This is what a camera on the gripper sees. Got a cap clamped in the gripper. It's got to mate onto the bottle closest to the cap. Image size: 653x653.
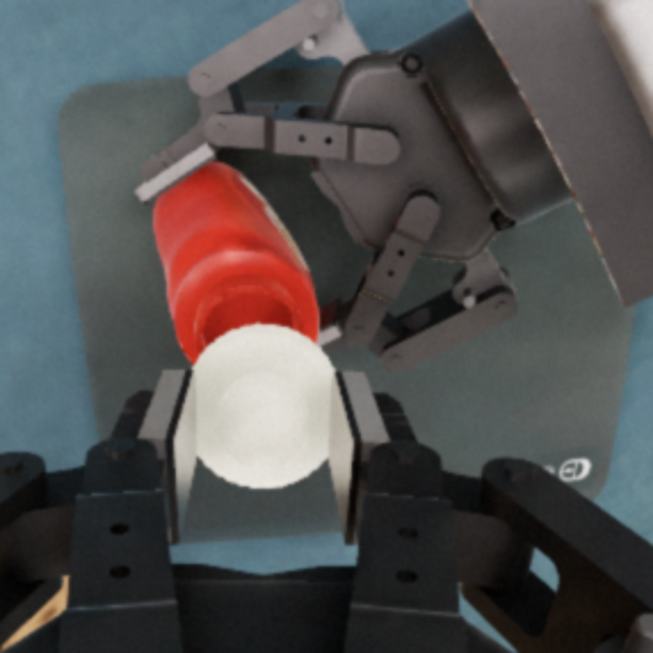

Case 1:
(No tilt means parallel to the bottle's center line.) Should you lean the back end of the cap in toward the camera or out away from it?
away
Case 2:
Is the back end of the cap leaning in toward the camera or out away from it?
toward
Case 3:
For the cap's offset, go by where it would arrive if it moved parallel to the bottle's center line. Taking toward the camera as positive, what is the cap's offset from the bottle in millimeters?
-9.4 mm
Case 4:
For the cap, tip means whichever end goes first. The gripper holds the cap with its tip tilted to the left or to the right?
The tip is tilted to the right.
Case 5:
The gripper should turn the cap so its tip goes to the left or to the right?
So the tip goes to the left.
